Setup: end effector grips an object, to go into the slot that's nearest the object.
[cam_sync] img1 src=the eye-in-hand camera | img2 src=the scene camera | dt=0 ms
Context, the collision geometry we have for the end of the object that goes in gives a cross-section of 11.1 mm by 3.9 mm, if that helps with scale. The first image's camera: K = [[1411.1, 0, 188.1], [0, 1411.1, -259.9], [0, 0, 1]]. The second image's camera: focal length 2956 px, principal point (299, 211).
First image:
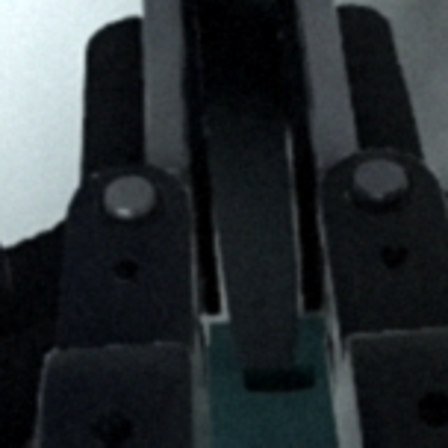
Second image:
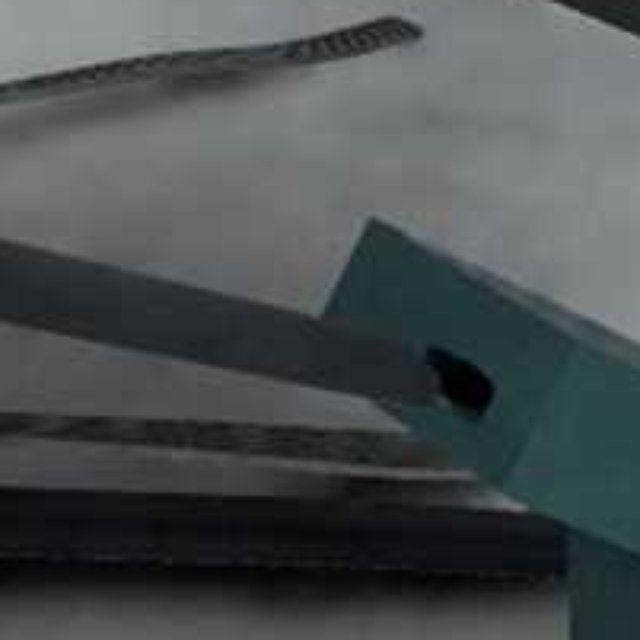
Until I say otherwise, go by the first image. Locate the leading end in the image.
(266, 362)

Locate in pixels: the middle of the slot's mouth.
(278, 378)

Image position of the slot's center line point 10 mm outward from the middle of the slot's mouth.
(277, 352)

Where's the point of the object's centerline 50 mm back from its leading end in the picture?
(253, 158)

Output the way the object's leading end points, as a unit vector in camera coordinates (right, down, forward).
[0.07, 0.82, 0.57]

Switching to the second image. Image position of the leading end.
(418, 373)

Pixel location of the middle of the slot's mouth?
(454, 381)

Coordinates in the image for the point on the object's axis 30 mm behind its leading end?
(127, 305)

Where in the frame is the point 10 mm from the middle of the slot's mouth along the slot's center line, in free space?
(371, 345)

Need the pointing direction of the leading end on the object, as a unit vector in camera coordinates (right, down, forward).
[0.82, 0.21, 0.54]

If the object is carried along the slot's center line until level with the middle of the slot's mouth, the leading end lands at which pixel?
(463, 393)

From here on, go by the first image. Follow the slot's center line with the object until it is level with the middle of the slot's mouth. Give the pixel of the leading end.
(267, 376)

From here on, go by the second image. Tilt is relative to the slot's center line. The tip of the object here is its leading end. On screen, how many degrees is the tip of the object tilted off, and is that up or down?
9°, up

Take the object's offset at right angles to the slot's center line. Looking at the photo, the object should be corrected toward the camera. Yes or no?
No

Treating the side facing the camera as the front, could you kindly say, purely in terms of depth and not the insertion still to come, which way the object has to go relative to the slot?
Toward the back

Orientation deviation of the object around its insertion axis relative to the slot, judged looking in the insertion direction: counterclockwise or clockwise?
clockwise

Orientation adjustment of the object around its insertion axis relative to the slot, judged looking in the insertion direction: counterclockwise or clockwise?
counterclockwise

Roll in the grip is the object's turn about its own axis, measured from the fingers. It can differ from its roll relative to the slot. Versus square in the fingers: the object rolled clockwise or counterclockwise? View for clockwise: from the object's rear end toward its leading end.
Clockwise
